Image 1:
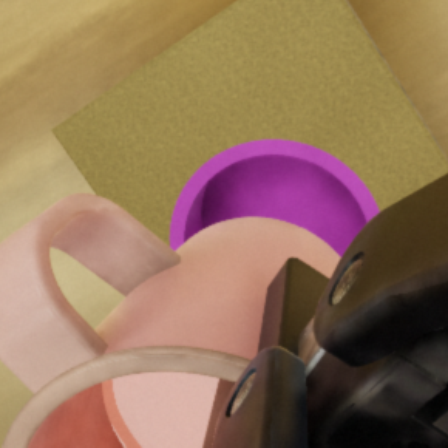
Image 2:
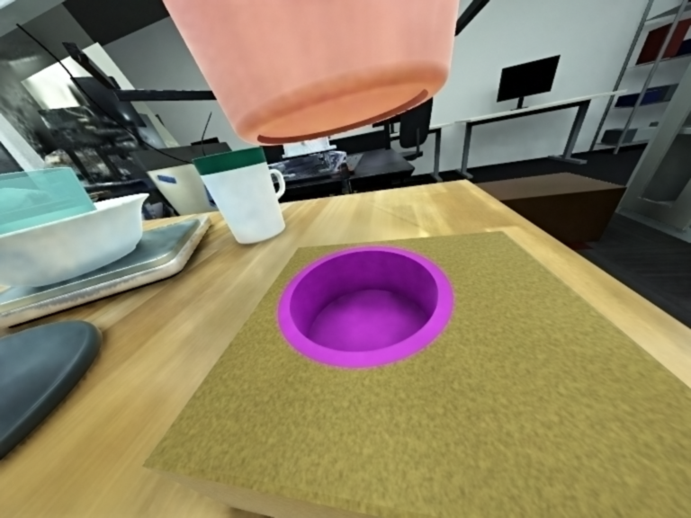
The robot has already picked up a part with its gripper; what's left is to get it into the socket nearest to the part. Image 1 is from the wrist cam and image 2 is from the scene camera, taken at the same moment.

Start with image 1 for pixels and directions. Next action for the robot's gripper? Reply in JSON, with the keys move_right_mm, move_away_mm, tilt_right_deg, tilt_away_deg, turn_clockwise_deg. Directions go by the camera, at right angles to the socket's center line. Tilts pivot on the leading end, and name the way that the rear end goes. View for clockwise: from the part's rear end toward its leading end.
{"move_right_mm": -1.0, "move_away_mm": 5.6, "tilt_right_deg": 0, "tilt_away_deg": -6, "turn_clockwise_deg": 0}

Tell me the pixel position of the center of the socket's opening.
(275, 245)

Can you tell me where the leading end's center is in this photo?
(261, 307)

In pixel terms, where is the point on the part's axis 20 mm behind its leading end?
(246, 356)

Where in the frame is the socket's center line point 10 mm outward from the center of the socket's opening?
(271, 257)

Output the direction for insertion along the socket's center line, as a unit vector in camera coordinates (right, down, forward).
[0.15, -0.22, 0.96]

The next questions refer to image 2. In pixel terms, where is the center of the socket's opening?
(360, 286)

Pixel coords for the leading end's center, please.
(340, 122)

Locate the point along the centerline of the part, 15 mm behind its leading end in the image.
(323, 39)

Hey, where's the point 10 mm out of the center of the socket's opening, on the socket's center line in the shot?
(356, 266)

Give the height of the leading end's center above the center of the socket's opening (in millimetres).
56 mm

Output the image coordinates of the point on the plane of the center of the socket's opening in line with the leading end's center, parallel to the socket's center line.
(366, 294)

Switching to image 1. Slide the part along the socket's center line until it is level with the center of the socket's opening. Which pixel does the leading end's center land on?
(283, 230)
